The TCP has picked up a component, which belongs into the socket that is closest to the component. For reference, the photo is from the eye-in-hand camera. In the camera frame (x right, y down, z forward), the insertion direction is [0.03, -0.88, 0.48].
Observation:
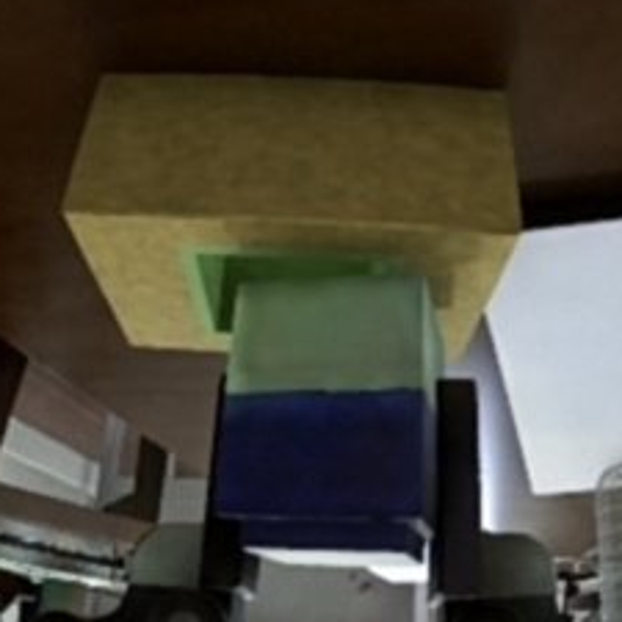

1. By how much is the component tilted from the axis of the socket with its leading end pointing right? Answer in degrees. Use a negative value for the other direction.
+1
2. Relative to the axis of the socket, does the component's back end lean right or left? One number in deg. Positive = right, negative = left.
-1
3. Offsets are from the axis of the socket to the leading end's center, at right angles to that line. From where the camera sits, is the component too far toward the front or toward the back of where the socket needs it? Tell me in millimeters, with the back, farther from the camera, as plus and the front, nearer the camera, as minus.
-5.1 mm
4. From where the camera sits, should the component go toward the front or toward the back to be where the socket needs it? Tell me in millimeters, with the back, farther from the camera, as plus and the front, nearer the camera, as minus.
+5.1 mm
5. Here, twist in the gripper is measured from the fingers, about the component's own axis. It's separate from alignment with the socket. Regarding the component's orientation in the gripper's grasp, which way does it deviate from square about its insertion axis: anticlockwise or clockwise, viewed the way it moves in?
Anticlockwise
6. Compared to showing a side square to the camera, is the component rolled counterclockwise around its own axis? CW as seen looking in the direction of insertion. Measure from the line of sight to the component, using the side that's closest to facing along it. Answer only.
Yes
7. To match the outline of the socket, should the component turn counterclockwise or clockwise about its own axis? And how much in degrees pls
Clockwise, 16 deg
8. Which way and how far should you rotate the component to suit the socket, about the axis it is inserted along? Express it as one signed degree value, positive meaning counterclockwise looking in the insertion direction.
-16°
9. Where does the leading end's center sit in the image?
x=348, y=316
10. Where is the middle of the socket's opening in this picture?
x=291, y=301
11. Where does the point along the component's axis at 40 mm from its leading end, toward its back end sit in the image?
x=338, y=536
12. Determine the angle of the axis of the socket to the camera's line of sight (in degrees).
63 deg
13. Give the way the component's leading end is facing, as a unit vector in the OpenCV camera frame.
[0.05, -0.89, 0.46]
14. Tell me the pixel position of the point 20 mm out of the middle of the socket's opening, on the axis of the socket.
x=284, y=400
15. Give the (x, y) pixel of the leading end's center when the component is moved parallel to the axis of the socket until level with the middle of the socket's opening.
x=349, y=292
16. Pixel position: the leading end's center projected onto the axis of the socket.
x=289, y=325
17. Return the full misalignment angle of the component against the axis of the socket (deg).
2 deg
